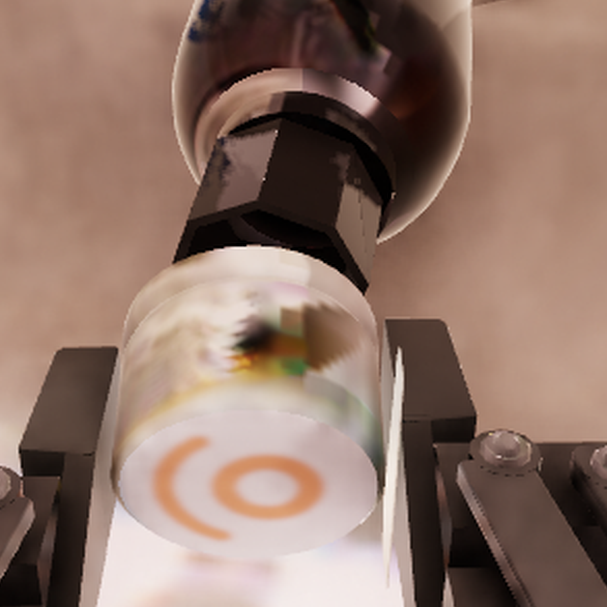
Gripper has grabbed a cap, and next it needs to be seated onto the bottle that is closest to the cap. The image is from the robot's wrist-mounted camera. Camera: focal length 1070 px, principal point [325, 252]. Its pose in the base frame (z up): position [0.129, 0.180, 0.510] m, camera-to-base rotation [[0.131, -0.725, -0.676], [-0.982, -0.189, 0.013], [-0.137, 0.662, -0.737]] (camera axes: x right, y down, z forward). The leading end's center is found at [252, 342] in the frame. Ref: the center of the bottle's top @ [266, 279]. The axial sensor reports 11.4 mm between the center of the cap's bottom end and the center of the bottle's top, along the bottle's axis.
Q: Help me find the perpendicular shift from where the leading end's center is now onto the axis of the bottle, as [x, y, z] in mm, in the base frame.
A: [-0.3, 0.3, 0.0]
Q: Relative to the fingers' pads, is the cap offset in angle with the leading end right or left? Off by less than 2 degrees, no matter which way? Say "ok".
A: ok
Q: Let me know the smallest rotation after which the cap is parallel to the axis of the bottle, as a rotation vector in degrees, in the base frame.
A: [-10, 0, 0]
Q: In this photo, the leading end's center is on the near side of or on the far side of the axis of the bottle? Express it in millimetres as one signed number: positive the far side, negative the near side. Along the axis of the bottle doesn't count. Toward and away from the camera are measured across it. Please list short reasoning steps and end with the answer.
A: Leading end at [252, 342], bottle at [266, 279]
Gap along the axis ≈ 11.4 mm
Pushed straight on, it lands at [269, 278]
Its miss has a component of 1.9 px to the near side
Scale that way ≈ 5.51 px/mm
Offset = 1.9 / 5.51 = 0.3 mm
Answer: -0.3
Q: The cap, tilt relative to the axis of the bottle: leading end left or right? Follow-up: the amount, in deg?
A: 10 degrees left
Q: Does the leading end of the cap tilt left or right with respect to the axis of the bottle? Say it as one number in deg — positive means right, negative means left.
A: -10
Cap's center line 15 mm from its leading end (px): [250, 442]
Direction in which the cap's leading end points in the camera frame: [-0.03, -0.69, 0.73]
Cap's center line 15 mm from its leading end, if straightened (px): [227, 439]
